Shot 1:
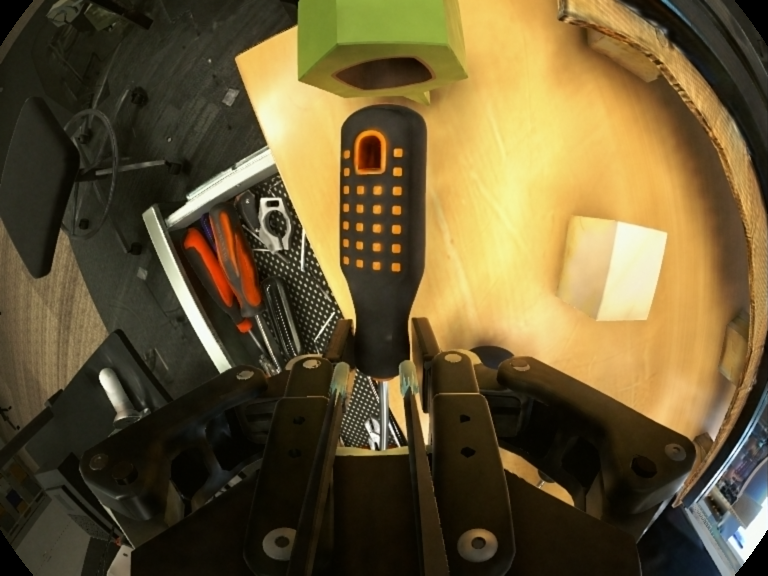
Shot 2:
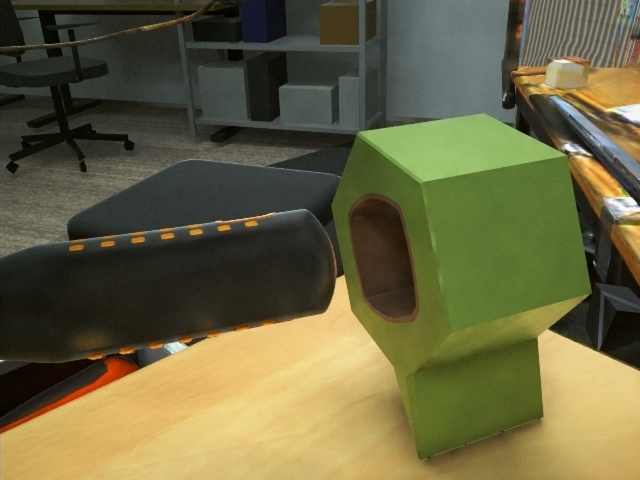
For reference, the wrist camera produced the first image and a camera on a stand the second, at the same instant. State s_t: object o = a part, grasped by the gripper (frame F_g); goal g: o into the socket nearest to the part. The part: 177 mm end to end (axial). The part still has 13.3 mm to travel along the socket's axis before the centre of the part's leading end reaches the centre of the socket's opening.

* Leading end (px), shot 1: (386, 104)
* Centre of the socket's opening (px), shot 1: (385, 75)
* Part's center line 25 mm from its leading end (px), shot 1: (385, 170)
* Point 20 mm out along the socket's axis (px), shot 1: (388, 123)
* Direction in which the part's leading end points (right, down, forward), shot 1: [0.01, -0.96, -0.28]
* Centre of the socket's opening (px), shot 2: (380, 258)
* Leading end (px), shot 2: (332, 258)
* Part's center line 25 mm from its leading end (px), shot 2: (233, 275)
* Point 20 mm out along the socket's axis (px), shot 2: (308, 274)
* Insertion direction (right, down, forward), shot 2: [0.93, -0.19, 0.33]
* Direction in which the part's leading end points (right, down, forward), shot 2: [0.95, -0.15, 0.28]
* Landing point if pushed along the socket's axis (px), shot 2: (379, 248)
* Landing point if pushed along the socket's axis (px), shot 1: (384, 72)
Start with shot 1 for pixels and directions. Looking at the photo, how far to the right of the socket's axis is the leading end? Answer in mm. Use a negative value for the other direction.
0
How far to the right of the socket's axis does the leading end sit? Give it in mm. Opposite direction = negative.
0
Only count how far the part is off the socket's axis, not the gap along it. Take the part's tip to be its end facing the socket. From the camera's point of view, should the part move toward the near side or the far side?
Toward the far side.
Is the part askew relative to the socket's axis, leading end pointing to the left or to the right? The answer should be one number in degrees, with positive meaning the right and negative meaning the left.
4
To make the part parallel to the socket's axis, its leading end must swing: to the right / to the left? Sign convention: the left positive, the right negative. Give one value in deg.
4
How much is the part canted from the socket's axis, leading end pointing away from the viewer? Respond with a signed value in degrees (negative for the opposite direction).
1
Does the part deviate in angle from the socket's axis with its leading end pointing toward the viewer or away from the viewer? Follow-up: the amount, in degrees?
1 deg away
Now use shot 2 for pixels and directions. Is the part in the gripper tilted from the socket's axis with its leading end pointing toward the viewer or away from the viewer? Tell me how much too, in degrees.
3 deg toward
